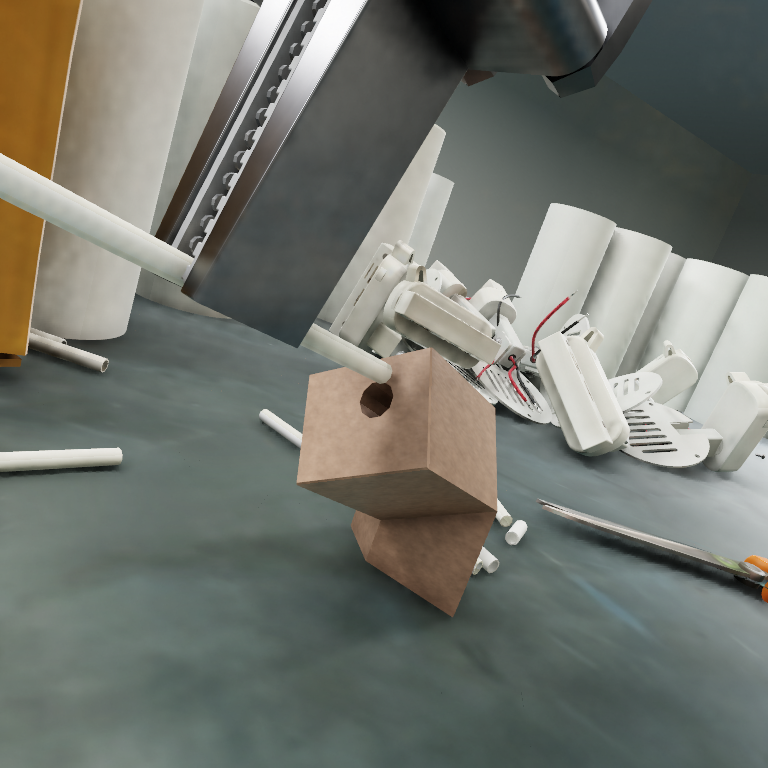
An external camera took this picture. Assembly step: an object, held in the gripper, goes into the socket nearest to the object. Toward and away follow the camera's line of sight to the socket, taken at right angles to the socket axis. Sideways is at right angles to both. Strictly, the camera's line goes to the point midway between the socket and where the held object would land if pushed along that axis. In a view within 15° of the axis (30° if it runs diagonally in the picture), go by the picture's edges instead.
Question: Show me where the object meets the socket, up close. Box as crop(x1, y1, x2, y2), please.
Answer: crop(290, 280, 430, 420)
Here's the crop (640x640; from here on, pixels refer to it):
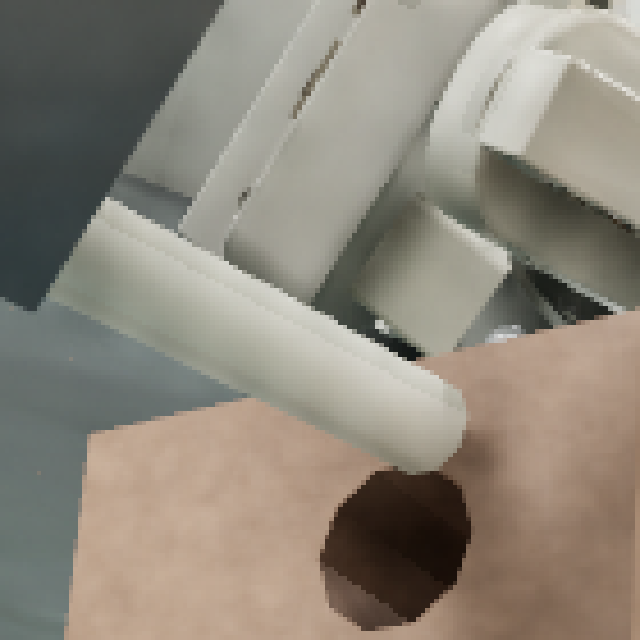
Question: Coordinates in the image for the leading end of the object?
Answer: [425, 426]
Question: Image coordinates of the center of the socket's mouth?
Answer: [394, 545]
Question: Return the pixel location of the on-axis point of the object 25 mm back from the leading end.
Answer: [107, 262]
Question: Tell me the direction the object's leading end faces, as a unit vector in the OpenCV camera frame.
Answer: [0.57, 0.28, 0.77]
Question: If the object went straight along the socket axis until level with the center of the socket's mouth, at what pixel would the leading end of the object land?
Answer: [451, 446]
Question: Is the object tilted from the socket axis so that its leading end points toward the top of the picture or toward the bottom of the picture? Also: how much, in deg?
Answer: up, 7 degrees
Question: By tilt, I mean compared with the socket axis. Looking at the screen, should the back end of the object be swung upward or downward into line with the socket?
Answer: upward
